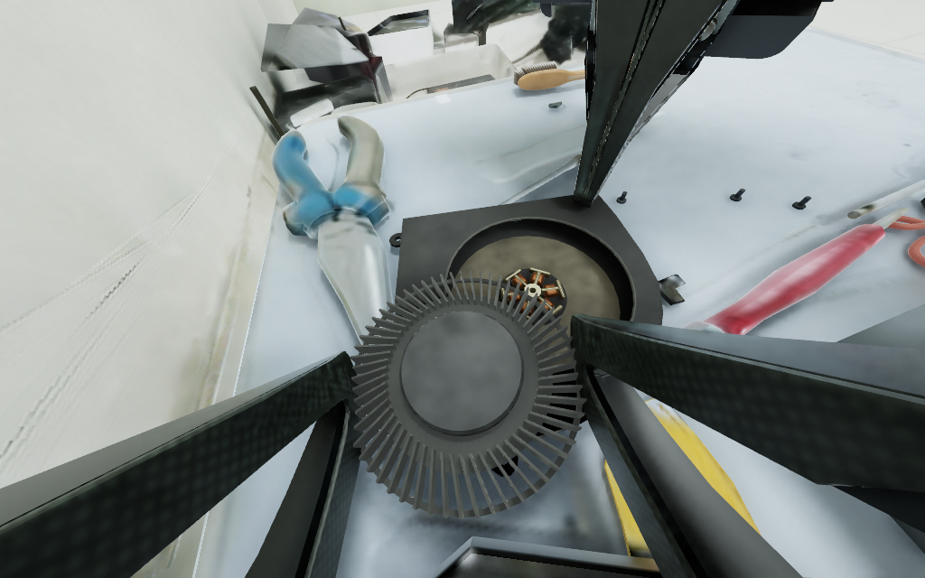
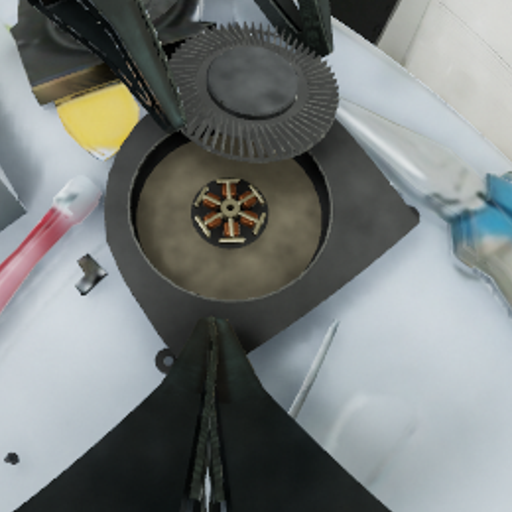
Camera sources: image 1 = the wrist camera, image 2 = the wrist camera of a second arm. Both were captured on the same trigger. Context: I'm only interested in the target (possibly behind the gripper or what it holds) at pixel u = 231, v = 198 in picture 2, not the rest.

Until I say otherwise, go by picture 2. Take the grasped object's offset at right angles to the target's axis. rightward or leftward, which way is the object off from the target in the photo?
rightward
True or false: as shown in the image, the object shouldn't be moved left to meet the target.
False
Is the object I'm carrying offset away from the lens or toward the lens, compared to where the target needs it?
It's offset away from the lens.
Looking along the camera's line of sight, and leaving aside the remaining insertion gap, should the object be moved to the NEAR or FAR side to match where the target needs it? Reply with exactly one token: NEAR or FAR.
NEAR
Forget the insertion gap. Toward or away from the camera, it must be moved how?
Toward the camera
